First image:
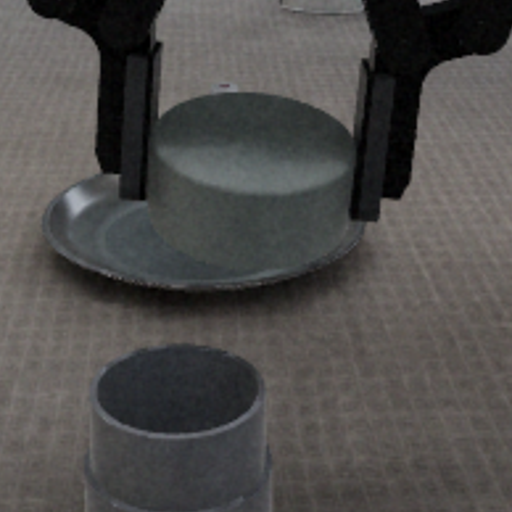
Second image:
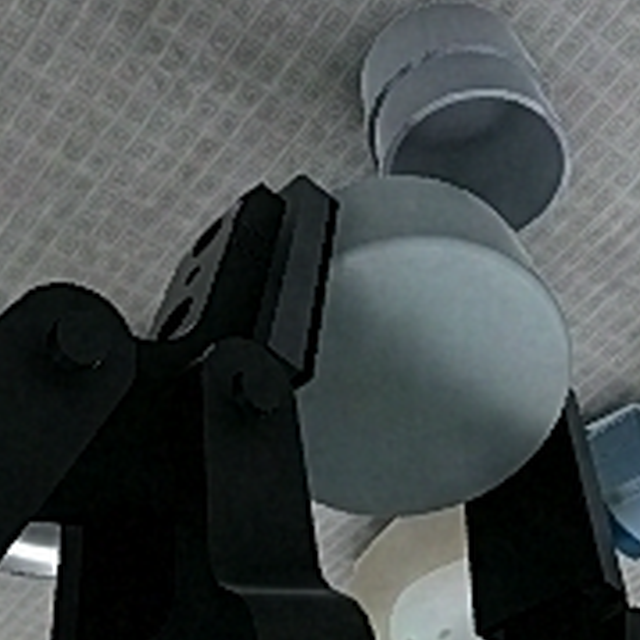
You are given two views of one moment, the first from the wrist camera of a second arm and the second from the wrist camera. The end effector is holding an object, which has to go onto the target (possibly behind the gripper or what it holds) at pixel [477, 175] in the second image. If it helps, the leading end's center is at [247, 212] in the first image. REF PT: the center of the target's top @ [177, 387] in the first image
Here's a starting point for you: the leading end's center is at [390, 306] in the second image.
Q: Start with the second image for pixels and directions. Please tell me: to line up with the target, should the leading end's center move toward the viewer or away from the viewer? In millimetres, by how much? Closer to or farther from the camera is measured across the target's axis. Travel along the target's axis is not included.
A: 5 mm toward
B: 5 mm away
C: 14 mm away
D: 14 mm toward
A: B
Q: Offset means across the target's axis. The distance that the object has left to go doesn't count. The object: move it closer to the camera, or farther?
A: Farther
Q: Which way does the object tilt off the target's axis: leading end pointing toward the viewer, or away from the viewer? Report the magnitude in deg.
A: away, 9 degrees
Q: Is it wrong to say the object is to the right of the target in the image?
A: Yes
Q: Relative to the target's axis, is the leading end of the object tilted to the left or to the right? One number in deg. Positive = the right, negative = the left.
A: -5
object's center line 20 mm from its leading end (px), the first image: [253, 144]
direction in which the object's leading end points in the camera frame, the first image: [-0.06, 0.90, 0.42]
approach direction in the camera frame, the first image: [0.01, 0.96, 0.27]
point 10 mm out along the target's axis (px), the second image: [485, 200]
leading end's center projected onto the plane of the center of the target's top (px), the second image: [375, 177]
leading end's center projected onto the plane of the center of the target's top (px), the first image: [247, 356]
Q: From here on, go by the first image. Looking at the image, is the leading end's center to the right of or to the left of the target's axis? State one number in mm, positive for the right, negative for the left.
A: 18
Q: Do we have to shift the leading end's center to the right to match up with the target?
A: no
